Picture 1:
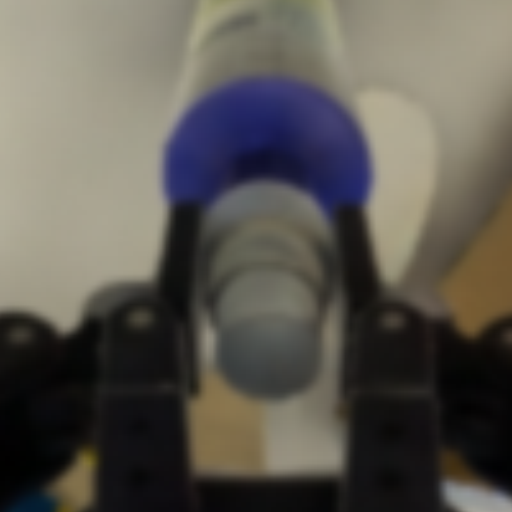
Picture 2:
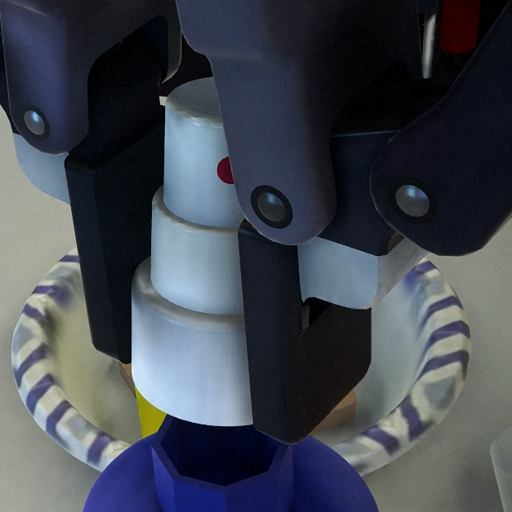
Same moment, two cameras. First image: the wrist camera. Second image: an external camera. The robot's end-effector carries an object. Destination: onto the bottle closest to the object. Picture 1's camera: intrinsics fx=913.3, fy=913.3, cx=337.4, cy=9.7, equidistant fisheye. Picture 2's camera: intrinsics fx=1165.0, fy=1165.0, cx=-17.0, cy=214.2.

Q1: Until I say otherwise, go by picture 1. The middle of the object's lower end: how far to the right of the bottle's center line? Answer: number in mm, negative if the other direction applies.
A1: -0.4

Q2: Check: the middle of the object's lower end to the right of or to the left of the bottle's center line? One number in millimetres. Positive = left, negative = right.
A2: 0.4

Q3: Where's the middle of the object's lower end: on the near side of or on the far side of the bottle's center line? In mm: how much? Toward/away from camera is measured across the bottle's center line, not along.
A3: Near side, 1.8 mm

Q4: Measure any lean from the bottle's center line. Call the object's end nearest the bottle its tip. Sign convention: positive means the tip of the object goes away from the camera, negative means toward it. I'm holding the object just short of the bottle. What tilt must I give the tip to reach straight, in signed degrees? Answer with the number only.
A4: -9

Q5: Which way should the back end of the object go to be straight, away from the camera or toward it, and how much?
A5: Away from the camera, 9 degrees.
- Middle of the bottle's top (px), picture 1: (266, 219)
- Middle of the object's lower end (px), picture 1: (265, 243)
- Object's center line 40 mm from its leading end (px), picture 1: (265, 335)
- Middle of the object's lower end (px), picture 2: (220, 374)
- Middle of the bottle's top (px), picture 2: (220, 440)
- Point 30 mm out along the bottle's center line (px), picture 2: (207, 296)
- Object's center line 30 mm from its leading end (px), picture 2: (224, 203)
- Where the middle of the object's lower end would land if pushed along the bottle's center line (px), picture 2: (224, 432)
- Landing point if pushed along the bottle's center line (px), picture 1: (265, 212)

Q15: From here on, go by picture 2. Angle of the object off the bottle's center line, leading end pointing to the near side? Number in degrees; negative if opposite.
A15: 8

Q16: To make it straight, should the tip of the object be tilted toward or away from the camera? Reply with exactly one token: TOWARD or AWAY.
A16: AWAY
